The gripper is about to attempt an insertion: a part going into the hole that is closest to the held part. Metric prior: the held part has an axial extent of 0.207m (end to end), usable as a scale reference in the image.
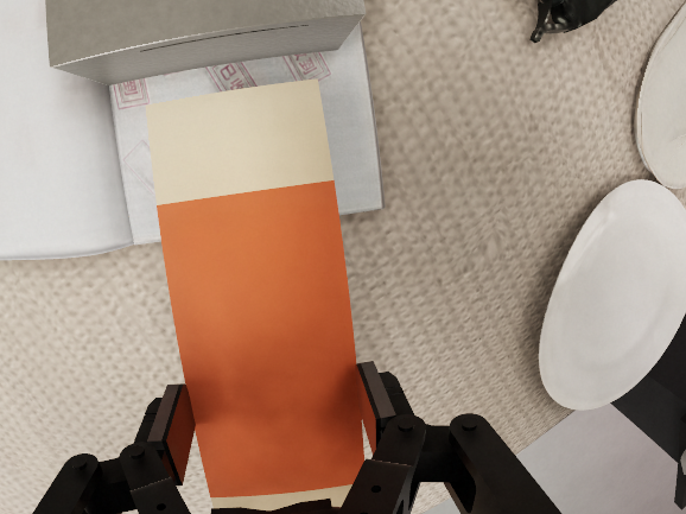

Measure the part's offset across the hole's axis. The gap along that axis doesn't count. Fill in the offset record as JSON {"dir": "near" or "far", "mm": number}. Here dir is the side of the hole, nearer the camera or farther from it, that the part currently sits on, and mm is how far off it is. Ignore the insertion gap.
{"dir": "near", "mm": 5.4}
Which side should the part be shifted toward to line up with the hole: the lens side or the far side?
the far side
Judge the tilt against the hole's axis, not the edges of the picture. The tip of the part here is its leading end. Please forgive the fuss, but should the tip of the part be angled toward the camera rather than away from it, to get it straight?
Yes
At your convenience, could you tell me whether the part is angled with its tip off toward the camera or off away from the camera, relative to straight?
Away
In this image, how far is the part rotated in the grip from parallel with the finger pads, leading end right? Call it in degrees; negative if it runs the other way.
0
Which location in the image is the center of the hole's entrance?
[222, 36]
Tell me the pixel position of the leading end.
[230, 90]
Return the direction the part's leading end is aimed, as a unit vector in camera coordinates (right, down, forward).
[-0.14, -0.99, 0.01]
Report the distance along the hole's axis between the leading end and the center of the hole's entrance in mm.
23.4 mm
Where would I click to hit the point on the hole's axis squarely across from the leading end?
[230, 92]
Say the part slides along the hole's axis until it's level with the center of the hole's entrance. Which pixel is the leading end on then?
[222, 32]
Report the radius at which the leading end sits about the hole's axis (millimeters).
5.4
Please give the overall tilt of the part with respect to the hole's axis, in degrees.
10
